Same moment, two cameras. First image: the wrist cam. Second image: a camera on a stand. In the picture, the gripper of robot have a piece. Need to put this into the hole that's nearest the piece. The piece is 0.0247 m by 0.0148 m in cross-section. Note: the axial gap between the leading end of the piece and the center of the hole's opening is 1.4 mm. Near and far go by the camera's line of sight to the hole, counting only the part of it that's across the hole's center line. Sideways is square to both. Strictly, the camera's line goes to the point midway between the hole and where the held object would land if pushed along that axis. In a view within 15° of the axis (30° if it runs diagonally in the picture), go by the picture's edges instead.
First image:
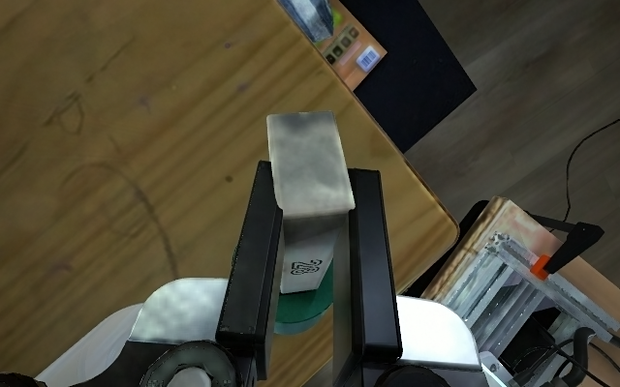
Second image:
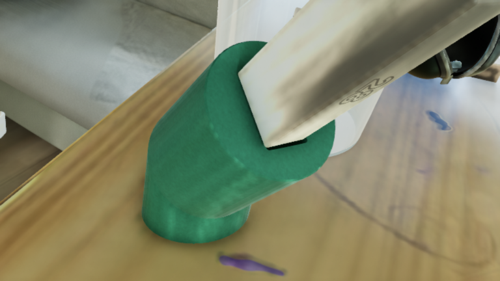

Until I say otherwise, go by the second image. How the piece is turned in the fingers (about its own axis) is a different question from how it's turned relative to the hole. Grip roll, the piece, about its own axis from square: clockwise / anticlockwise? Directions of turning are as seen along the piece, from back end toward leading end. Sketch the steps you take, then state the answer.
Across its leading end, its midline runs from [256, 70] to [284, 144]
Square in the fingers, that would run from [263, 70] to [276, 144]
So it's rolled about 13° anticlockwise
Answer: Anticlockwise

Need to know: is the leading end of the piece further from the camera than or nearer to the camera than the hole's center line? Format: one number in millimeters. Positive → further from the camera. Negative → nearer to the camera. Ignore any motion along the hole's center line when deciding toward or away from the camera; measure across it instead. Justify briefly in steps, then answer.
The second image: leading end at [270, 106], hole at [274, 107]
The first image: leading end at [296, 260], hole at [289, 262]
Let g be the gap along the axis, d the offset away from the second image's camera, and s the offset downward in the second image
s ≈ -1.1 mm
In the second image it looks -0.9 mm out along the axis: 0.64 g + 0.77 d = -0.9
In the first image it looks 2.6 mm across the axis (right is positive): -0.87 d - 0.49 s = 2.6
Solving: g = 1.4 mm, d = -2.4 mm
Answer: -2.4

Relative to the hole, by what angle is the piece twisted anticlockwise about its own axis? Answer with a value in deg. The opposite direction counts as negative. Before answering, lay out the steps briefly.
Across its leading end, its midline runs from [256, 70] to [284, 144]
Matched to the hole, that would run from [257, 70] to [283, 144]
So it's rolled about 1° anticlockwise
Answer: +1

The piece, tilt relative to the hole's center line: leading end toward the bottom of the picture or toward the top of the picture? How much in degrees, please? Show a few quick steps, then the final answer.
Leading end at [270, 106]
50 mm back along its center line: [381, 17]
If it were straight, that would be at [383, 20]
The difference has a component of 3.9 px toward the top of the picture
At about 4.47 px/mm, that's 3.9 / 4.47 = 0.9 mm
Its back end leans asin(0.9 / 50) = 1° that way, so its leading end points toward the bottom of the picture
Answer: Down, 1°
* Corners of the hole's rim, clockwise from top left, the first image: [268, 234], [304, 231], [312, 292], [272, 296]
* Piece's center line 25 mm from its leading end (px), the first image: [298, 240]
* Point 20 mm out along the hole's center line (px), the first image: [289, 246]
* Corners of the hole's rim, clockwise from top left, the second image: [240, 72], [281, 68], [308, 142], [267, 150]
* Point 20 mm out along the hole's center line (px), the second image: [312, 79]
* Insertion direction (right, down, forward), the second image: [-0.48, 0.33, 0.81]
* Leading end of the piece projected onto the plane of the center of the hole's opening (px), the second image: [267, 108]
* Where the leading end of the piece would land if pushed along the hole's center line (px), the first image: [295, 261]

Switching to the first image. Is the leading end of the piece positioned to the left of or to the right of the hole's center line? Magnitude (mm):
Right, 2.6 mm
